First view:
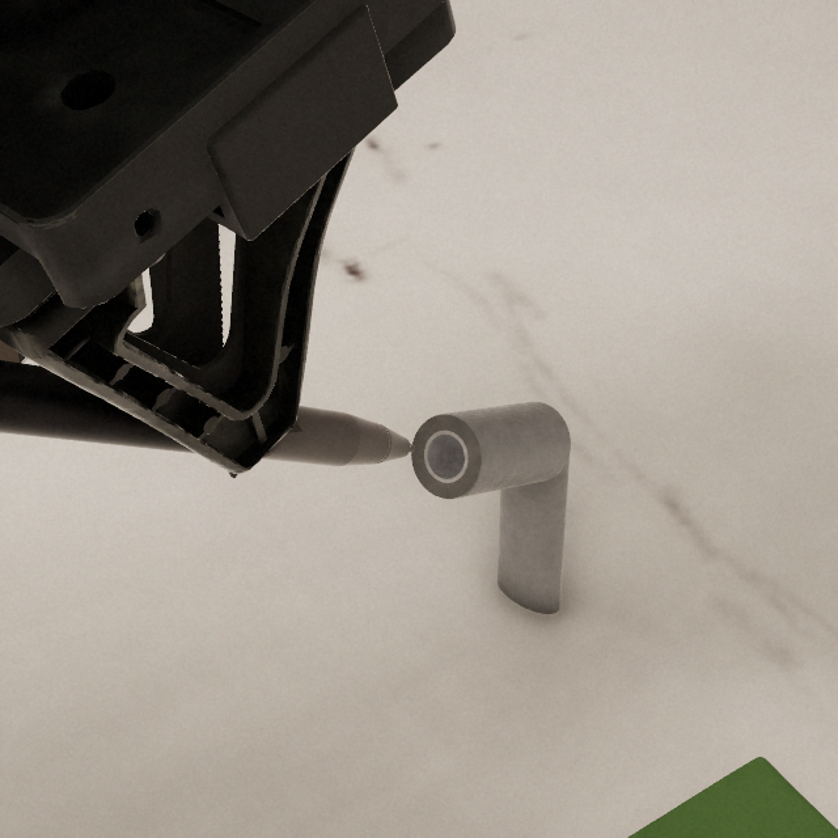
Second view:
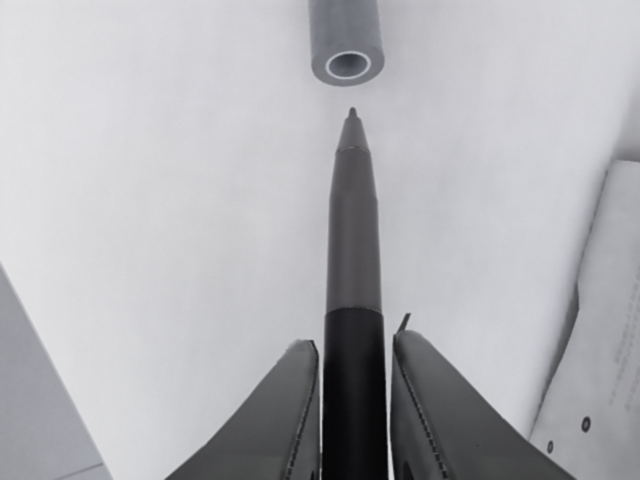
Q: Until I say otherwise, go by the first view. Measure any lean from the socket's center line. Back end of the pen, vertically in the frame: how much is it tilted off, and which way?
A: 9°, up
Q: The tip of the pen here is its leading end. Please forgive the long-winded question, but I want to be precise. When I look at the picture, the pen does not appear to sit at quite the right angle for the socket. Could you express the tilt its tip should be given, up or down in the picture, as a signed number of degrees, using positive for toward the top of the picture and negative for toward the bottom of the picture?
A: +9°
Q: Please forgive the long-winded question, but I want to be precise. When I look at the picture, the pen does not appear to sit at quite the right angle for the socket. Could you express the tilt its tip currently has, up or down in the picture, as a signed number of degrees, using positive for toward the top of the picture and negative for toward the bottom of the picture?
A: -9°
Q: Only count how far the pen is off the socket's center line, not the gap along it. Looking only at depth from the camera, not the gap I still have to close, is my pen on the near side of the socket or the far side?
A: It's on the near side.
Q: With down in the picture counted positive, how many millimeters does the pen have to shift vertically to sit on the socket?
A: 2.3 mm
